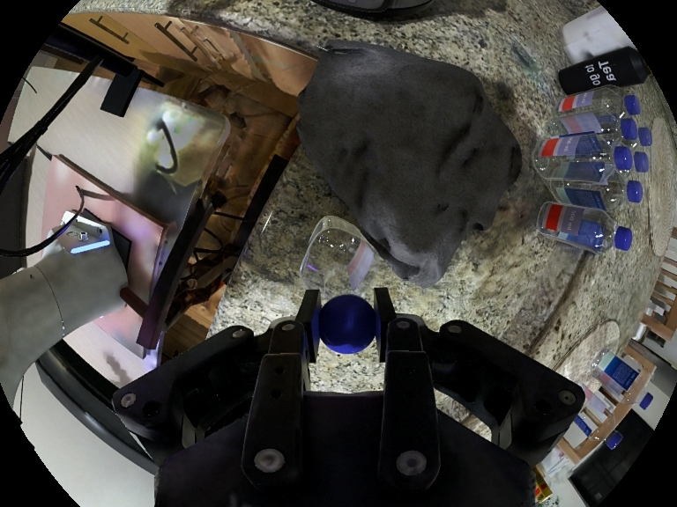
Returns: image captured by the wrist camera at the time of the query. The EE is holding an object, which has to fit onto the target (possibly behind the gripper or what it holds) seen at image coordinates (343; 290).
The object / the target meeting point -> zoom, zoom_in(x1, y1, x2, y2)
zoom_in(320, 280, 440, 400)
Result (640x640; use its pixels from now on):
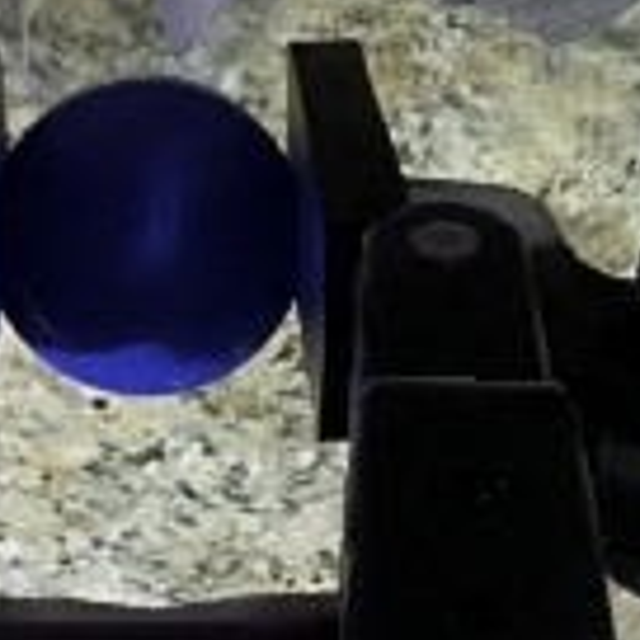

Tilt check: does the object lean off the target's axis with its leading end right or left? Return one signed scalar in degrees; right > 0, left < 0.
1

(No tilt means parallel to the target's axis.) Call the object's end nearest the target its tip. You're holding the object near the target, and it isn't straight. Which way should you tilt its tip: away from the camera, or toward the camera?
toward

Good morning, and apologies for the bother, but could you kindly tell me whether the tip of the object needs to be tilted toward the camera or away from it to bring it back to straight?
Toward

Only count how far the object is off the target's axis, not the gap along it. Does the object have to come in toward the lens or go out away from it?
in

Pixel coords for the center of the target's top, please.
[124, 57]

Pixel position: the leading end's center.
[145, 219]

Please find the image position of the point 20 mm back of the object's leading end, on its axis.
[146, 246]

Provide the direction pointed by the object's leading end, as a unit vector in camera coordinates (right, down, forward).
[0.03, 0.14, 0.99]

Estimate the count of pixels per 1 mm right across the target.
8.0

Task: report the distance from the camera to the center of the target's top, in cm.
16.6 cm

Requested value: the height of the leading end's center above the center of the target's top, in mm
29.9 mm

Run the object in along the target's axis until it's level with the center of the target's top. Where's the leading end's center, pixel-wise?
[128, 102]
